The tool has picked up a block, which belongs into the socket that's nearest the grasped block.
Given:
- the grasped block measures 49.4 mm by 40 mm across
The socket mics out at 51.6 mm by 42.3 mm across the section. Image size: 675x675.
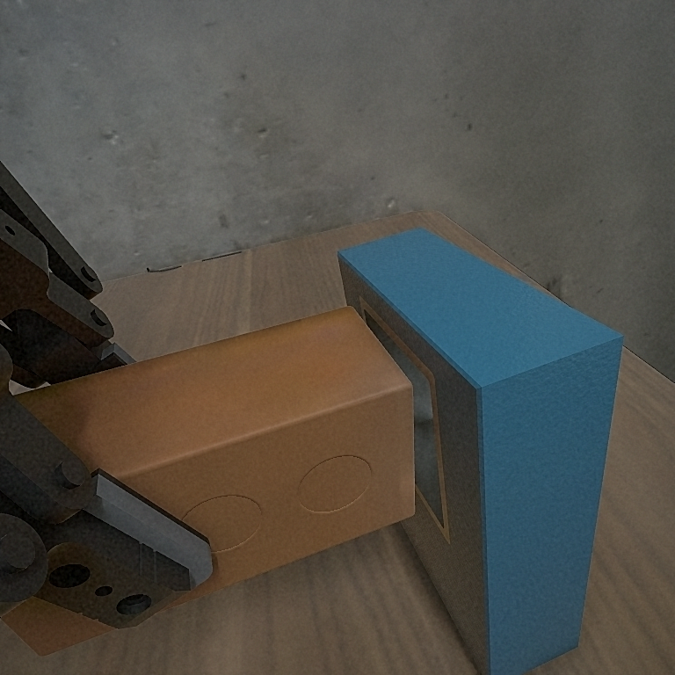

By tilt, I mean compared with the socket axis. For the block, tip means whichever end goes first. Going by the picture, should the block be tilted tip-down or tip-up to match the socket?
tip-up
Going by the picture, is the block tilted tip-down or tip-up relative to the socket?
tip-down
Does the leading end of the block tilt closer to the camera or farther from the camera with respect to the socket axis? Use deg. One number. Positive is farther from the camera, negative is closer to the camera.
3
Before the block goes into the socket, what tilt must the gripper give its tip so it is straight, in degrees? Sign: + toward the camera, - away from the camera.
+3°
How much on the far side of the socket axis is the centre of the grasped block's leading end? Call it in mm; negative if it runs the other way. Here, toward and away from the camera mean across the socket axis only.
0.5
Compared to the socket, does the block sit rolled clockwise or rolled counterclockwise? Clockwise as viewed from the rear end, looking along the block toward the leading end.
clockwise
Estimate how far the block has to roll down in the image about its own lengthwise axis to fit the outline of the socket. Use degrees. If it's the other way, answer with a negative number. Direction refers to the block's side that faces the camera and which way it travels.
-5
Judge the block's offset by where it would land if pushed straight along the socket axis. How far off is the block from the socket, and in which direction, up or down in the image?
3.6 mm up
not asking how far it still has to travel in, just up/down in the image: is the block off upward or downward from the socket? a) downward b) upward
b
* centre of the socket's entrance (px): (402, 414)
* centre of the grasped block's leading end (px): (383, 408)
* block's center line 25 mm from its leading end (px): (300, 434)
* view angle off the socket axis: 76°
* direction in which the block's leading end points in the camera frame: [0.94, -0.26, 0.21]
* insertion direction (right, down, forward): [0.94, -0.30, 0.17]
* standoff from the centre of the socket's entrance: 4.4 mm
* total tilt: 3°
